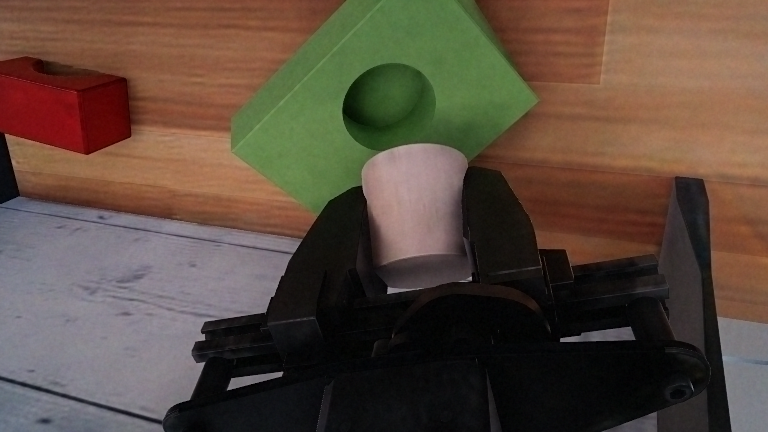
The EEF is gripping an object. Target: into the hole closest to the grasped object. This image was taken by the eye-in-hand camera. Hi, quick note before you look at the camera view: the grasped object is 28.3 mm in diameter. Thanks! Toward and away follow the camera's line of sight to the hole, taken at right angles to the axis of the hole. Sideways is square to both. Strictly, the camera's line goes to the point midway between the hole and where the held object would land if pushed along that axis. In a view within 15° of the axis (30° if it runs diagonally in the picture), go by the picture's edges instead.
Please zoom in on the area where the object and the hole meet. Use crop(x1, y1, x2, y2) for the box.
crop(200, 0, 570, 370)
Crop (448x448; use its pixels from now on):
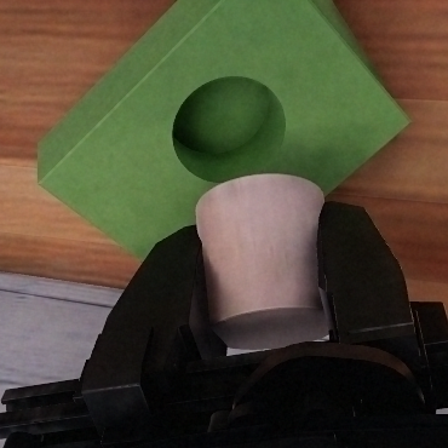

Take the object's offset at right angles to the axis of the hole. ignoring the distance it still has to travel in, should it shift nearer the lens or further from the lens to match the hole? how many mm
nearer the lens, 2.4 mm

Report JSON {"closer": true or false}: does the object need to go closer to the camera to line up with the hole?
{"closer": true}

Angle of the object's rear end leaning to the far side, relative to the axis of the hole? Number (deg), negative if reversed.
+28.7

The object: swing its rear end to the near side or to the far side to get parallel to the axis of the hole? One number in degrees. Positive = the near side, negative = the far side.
+28.7

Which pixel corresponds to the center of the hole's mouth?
[229, 132]

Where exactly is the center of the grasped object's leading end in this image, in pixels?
[259, 204]

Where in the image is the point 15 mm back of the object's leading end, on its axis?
[266, 266]

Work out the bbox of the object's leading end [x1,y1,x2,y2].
[195, 172, 323, 231]

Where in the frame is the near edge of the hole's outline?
[206, 82]

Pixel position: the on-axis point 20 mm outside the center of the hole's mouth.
[247, 168]

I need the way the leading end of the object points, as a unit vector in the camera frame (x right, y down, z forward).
[-0.08, -0.92, 0.38]

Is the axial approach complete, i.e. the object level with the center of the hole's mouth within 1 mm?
No

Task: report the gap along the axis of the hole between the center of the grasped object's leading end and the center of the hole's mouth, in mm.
32.1

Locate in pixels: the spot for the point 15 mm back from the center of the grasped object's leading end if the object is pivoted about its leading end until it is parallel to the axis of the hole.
[276, 240]

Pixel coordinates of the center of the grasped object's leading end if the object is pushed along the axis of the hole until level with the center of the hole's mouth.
[229, 141]
